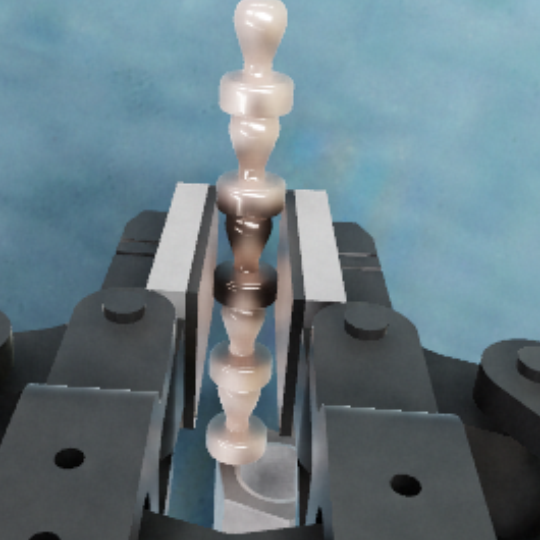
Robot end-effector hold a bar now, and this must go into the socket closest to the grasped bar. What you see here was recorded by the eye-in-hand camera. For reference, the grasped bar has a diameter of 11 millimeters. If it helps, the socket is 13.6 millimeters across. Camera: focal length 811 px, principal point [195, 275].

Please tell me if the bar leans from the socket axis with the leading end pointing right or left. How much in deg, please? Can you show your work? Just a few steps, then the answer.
Leading end at [235, 447]
50 mm back along its center line: [250, 196]
If it were straight, that would be at [249, 203]
The difference has a component of 0.4 px right
At about 6.38 px/mm, that's 0.4 / 6.38 = 0.1 mm
Its tail end leans asin(0.1 / 50) = 0° that way
Answer: 0 degrees
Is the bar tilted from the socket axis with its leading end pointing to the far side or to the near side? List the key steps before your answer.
If it were straight, the bar would be seen about 48° from end-on
It's seen about 51° from end-on
Its tail end leans 51 - 48 = 3° to the far side, so its leading end points to the near side
Answer: near side
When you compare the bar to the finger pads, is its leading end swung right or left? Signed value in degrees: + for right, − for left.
0
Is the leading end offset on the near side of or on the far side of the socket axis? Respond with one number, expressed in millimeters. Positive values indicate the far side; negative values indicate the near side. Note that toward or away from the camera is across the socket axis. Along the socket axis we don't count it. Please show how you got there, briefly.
Leading end at [235, 447], socket at [277, 471]
Gap along the axis ≈ 1.2 mm
Pushed straight in, it lands at [235, 452]
Its miss has a component of 15.0 px to the far side
Scale that way ≈ 3.78 px/mm
Offset = 15.0 / 3.78 = 4.0 mm
Answer: 4.0
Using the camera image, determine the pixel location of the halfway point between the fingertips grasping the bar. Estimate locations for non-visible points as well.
[246, 259]
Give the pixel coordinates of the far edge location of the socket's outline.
[278, 445]
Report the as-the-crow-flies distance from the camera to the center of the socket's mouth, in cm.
15.3 cm
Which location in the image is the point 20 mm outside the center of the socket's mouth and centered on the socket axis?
[285, 383]
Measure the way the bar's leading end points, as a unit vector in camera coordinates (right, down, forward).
[-0.02, 0.89, 0.45]
